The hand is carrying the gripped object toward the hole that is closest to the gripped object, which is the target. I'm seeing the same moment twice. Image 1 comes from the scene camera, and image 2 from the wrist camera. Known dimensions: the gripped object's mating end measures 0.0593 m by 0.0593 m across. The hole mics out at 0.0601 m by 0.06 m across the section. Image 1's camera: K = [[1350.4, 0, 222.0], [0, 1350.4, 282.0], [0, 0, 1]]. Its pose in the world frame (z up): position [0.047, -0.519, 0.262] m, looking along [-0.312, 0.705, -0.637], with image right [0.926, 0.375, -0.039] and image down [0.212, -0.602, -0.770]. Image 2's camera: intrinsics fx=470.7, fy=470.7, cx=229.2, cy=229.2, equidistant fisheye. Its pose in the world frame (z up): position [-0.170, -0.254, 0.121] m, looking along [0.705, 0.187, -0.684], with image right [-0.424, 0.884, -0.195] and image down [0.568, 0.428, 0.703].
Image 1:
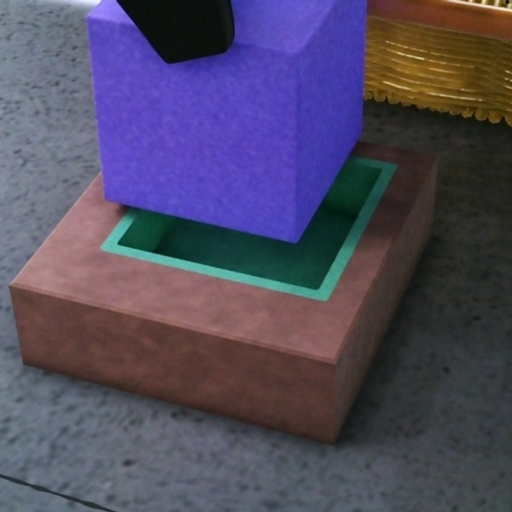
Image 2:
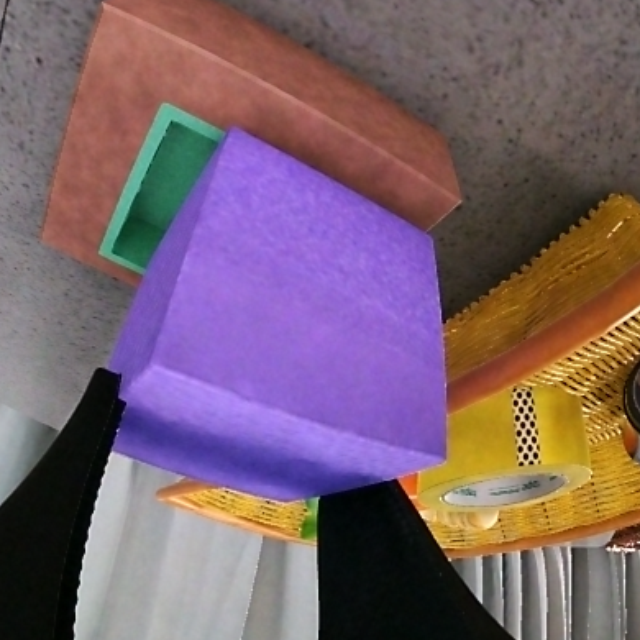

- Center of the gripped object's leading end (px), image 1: [236, 166]
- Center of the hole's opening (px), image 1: [253, 205]
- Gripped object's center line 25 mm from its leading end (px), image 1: [235, 93]
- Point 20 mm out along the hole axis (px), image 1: [251, 147]
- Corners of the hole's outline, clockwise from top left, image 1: [198, 132], [383, 168], [318, 290], [115, 244]
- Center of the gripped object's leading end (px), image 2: [280, 249]
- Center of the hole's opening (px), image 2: [228, 241]
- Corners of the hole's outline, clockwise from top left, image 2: [170, 118], [376, 226], [268, 324], [110, 252]
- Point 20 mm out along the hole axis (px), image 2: [214, 295]
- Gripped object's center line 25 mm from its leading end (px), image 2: [267, 325]
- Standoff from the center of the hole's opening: 3.6 mm
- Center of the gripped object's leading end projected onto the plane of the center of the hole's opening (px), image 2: [281, 240]
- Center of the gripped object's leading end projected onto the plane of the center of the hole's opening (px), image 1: [237, 176]
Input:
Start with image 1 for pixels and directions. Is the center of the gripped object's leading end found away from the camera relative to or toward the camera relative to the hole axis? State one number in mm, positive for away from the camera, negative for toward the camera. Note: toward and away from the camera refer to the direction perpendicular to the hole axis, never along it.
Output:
14.9
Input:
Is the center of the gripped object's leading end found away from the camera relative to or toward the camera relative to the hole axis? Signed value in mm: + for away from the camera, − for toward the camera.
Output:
14.9
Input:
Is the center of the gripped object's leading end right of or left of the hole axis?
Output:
Left
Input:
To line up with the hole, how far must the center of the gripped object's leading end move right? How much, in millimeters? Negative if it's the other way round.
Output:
4.5
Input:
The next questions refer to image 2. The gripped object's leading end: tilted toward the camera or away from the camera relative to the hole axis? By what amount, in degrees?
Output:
Toward, 1°
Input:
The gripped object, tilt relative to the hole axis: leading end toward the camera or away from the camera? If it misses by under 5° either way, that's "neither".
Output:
neither
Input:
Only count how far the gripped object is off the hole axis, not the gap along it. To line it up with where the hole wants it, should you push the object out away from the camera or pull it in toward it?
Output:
Push out
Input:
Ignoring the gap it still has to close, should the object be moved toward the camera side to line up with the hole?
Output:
No
